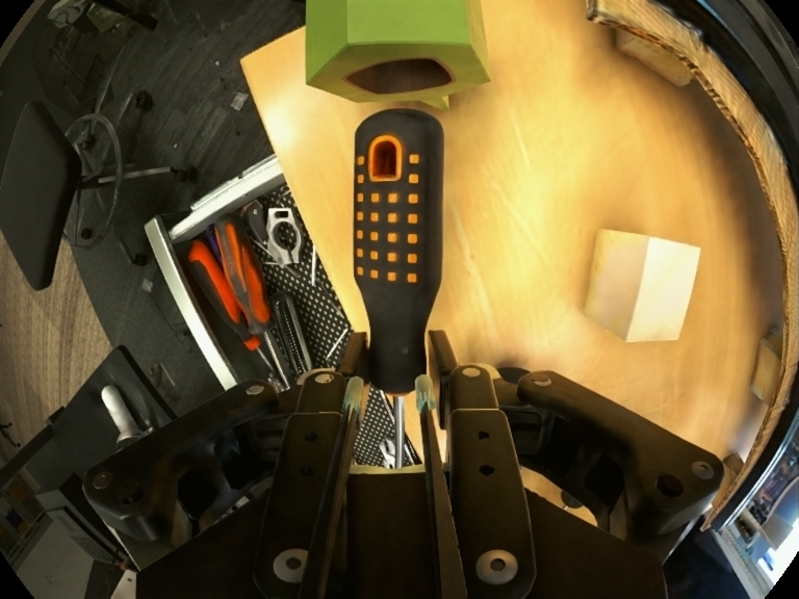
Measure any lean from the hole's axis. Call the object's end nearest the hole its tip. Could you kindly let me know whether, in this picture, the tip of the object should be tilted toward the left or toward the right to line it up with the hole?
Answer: The tip should be tilted toward the left.
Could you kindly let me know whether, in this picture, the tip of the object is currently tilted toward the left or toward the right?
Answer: The tip is tilted toward the right.
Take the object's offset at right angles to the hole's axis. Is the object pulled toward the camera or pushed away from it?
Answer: pushed
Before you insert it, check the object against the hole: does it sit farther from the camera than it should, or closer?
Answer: Farther
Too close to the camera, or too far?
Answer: Too far.
